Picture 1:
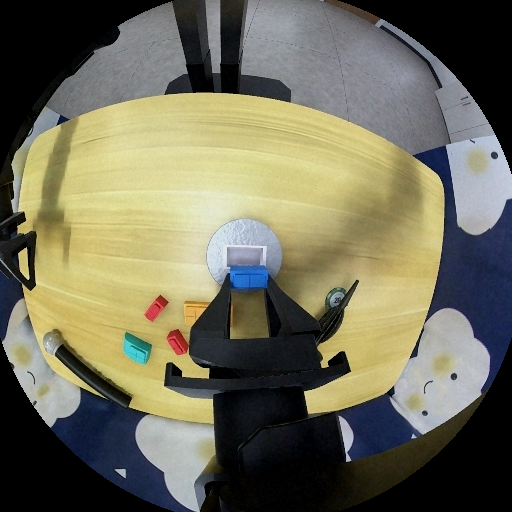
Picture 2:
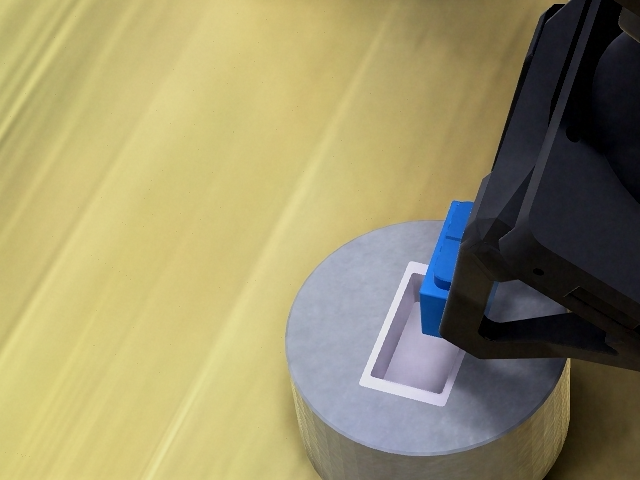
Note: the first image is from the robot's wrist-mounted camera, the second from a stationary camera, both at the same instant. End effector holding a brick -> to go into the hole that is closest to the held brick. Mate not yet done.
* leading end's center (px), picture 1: (247, 273)
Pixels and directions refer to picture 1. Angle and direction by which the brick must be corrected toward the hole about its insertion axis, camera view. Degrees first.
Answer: 2° clockwise
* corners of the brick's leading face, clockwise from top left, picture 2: (454, 241), (509, 253), (477, 346), (421, 333)
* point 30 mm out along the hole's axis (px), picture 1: (247, 262)
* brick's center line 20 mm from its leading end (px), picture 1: (249, 279)
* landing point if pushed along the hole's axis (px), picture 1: (245, 268)
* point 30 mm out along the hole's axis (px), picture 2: (420, 268)
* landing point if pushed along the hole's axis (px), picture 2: (468, 337)
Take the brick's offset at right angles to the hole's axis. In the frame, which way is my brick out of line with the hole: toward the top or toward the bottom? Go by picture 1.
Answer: bottom
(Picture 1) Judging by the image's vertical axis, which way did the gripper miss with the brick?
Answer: Down
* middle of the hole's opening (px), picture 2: (426, 332)
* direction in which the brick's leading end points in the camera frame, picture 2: [0.07, 0.59, 0.80]
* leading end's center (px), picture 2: (465, 293)
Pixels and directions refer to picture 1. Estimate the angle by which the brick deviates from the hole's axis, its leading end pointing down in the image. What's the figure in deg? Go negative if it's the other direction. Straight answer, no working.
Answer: -1
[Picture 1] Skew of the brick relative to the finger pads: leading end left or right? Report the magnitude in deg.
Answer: 0 degrees
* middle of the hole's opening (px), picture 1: (244, 257)
